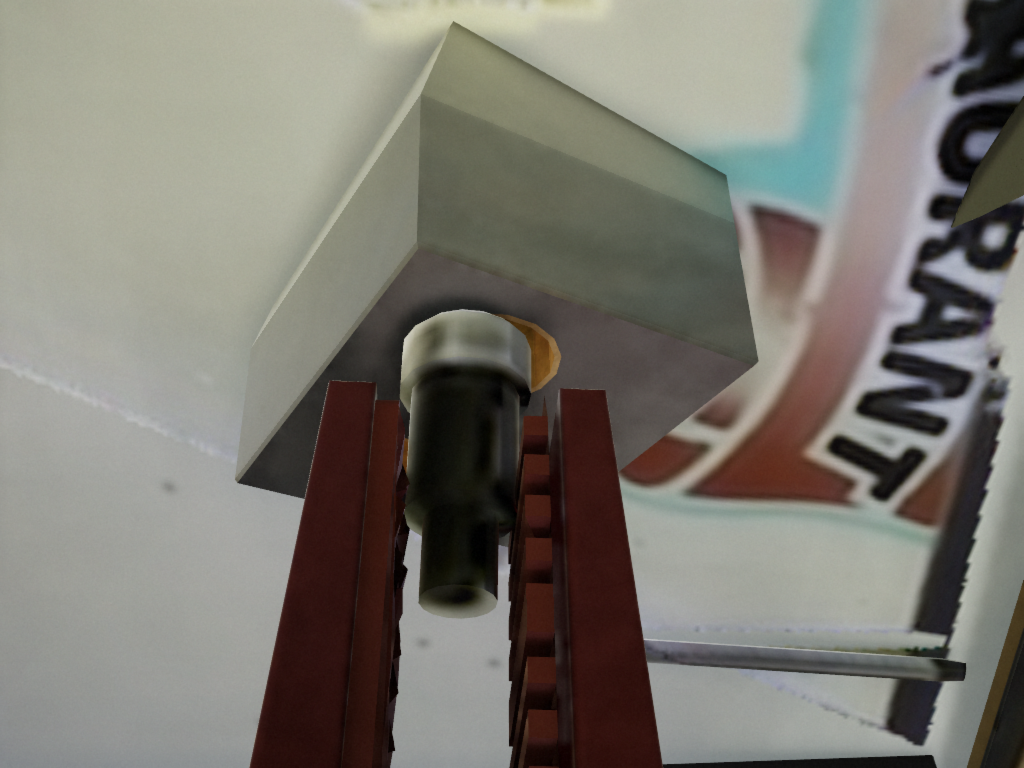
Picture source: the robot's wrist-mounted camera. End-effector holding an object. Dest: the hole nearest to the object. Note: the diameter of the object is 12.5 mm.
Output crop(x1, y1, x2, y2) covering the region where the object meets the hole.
crop(240, 140, 780, 680)
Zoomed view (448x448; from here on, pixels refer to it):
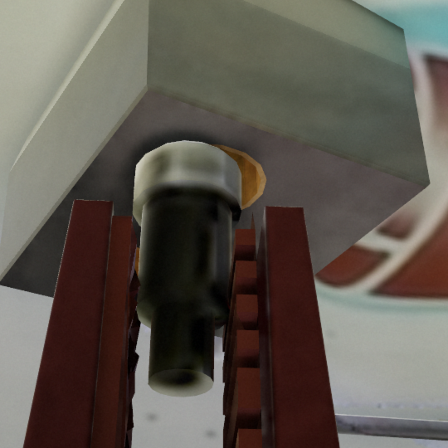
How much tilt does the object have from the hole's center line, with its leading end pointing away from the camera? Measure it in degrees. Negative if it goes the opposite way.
1
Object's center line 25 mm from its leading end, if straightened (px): (189, 360)
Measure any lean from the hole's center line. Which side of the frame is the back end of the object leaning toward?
Left
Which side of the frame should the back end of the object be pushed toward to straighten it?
Right
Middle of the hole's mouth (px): (201, 183)
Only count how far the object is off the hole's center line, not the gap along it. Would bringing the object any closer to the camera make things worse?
Yes
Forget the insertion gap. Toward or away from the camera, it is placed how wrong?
Too much toward the camera
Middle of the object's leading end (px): (188, 168)
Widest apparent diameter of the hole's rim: 119 px
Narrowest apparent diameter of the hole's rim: 68 px
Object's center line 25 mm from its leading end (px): (181, 358)
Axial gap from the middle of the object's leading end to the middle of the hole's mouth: 3 mm
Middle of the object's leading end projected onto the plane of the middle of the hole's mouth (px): (188, 149)
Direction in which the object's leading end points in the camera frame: [0.01, -0.81, 0.58]
